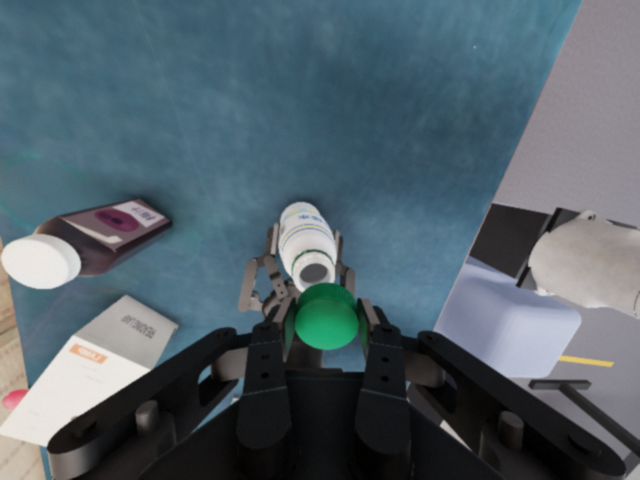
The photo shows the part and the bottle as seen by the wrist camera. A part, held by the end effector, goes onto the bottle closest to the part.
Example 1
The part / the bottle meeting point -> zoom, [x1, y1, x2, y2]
[250, 230, 370, 350]
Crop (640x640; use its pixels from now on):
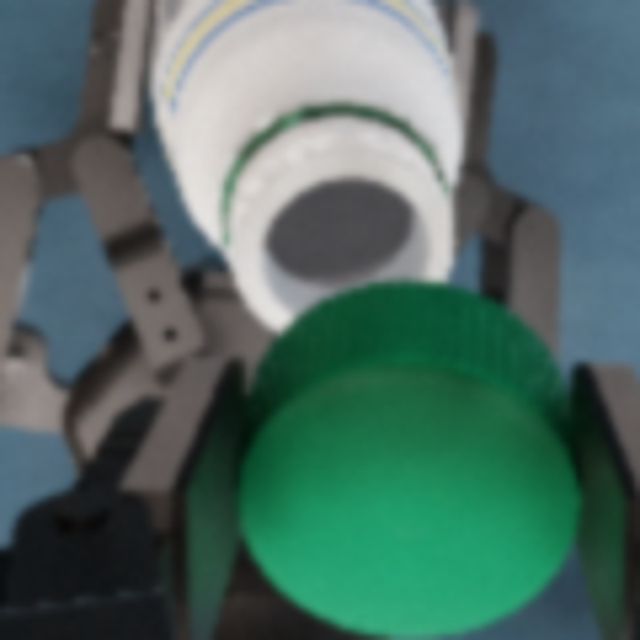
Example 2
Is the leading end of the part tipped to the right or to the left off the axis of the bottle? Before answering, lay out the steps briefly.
Leading end at [408, 418]
10 mm back along its center line: [407, 470]
If it were straight, that would be at [421, 468]
The difference has a component of 14.1 px to the left
At about 8.2 px/mm, that's 14.1 / 8.2 = 1.7 mm
Its back end leans asin(1.7 / 10) = 10° that way, so its leading end points to the right
Final answer: right
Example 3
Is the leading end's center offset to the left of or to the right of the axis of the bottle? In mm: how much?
right, 2.5 mm
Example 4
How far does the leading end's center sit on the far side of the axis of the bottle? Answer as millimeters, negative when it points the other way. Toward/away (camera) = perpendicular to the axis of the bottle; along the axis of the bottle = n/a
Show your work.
Leading end at [408, 418], bottle at [346, 255]
Gap along the axis ≈ 33.7 mm
Pushed straight on, it lands at [371, 287]
Its miss has a component of 38.2 px further from the camera
Scale that way ≈ 5.66 px/mm
Offset = 38.2 / 5.66 = 6.7 mm
Final answer: 6.7
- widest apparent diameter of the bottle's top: 222 px
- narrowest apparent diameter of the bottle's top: 194 px
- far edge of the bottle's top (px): [371, 347]
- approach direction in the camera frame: [-0.14, -0.32, 0.94]
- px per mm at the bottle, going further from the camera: 5.7
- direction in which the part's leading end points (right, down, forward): [0.03, -0.35, 0.94]
